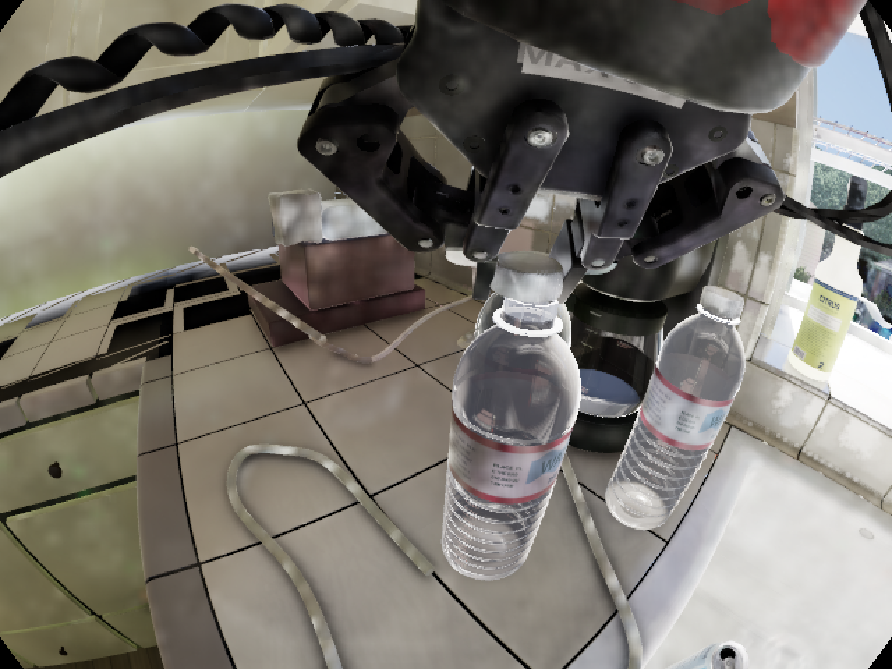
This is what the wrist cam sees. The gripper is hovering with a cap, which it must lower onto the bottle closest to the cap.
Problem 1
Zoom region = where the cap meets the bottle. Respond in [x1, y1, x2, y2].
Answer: [470, 210, 610, 350]
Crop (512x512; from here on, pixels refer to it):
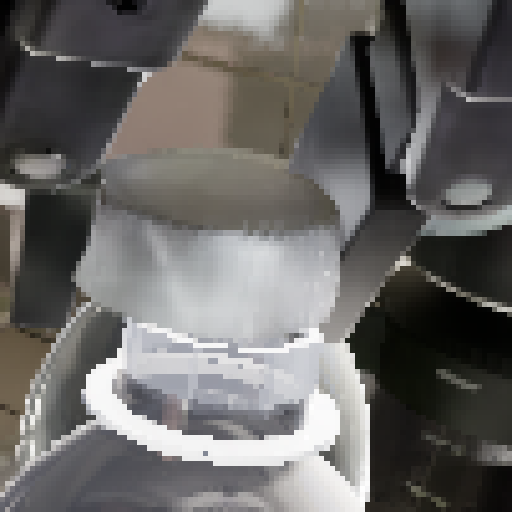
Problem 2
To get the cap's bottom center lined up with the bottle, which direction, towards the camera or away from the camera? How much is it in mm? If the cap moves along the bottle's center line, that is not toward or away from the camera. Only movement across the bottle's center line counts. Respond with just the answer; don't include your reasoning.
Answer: 8.3 mm away
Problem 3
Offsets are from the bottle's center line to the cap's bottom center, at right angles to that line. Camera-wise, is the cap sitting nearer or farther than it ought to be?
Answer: nearer
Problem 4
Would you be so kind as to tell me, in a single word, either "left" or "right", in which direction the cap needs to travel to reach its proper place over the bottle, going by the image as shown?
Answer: right
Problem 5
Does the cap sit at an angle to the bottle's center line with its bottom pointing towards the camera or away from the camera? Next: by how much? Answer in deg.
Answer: 4° away
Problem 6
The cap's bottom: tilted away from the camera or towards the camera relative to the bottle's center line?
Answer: Away
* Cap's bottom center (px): (202, 283)
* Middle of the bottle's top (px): (224, 315)
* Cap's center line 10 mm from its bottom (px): (213, 199)
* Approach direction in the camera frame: [-0.05, 0.90, 0.44]
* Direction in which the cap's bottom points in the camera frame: [-0.03, 0.86, 0.50]
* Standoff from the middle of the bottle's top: 6.2 mm
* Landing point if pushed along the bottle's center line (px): (195, 335)
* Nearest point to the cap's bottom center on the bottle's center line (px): (230, 266)
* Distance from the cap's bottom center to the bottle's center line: 8.8 mm
